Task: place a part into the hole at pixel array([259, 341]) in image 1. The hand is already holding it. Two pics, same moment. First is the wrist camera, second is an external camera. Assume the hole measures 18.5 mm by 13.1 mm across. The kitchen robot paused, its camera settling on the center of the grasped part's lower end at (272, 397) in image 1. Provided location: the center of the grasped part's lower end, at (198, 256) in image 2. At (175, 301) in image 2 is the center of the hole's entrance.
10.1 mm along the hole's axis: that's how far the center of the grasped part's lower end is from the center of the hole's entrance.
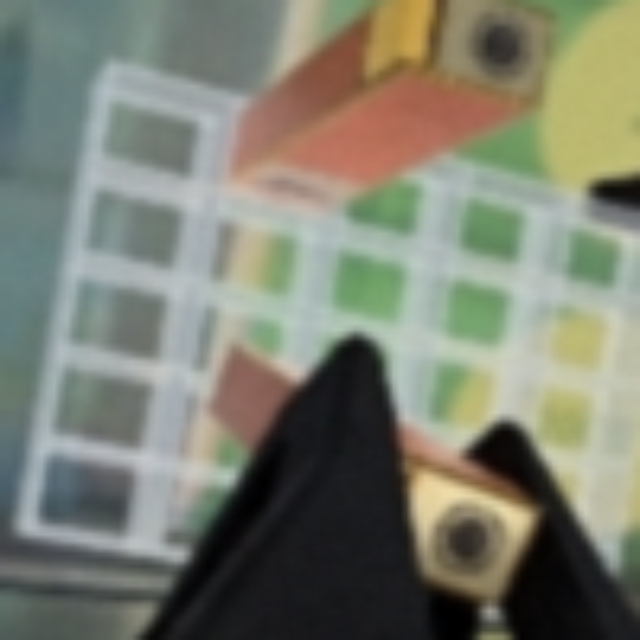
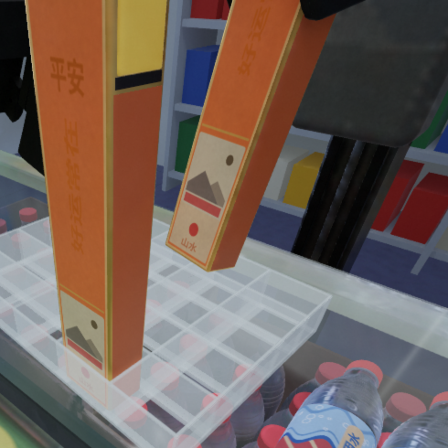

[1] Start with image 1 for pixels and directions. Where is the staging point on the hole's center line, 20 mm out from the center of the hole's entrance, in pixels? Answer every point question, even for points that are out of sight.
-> (300, 329)
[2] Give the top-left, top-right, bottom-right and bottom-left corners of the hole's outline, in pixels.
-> (208, 284), (323, 312), (308, 395), (193, 370)
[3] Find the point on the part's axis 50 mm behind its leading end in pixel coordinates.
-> (362, 466)
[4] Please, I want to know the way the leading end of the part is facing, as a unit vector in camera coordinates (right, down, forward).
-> [-0.25, -0.26, 0.93]
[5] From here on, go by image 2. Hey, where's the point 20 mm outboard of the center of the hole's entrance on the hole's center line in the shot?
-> (184, 235)
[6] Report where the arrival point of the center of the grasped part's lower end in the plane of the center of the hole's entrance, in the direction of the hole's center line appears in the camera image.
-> (193, 287)
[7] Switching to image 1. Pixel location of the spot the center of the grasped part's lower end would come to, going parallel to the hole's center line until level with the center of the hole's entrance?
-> (252, 400)
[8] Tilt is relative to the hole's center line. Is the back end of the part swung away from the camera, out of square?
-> No
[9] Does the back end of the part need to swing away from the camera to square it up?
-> Yes
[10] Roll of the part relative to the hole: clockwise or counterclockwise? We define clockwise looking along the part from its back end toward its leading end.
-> clockwise
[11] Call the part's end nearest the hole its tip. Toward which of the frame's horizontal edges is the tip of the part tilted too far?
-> Toward the top edge
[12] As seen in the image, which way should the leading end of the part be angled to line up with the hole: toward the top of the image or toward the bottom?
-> bottom
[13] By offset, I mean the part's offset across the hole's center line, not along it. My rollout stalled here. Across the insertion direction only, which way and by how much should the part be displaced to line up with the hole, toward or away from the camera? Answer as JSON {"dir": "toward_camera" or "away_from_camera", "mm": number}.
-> {"dir": "away_from_camera", "mm": 3.1}
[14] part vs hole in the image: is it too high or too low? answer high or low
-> low
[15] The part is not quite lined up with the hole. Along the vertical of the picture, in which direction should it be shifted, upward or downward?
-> Upward
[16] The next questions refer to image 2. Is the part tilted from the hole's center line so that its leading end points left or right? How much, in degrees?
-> left, 9°
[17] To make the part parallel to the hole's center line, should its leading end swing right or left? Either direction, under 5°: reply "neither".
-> right
